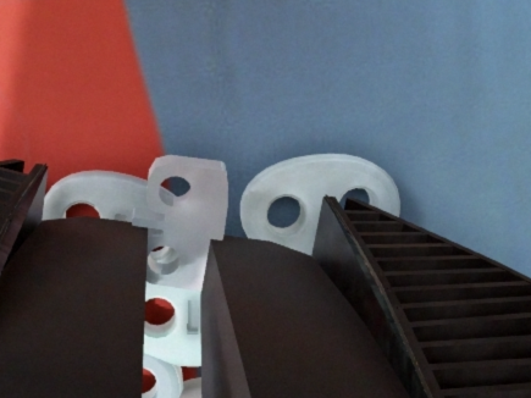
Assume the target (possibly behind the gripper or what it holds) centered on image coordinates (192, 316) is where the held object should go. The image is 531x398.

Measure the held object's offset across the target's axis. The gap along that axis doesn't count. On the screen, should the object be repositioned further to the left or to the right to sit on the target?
It should be repositioned further to the right.

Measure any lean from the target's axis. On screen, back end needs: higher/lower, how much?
Higher, 15°

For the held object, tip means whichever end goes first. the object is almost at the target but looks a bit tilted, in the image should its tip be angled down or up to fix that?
its tip should be angled down.

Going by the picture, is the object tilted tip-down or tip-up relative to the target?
tip-up

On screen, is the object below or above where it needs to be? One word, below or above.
above

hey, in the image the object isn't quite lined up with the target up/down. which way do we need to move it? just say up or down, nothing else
down
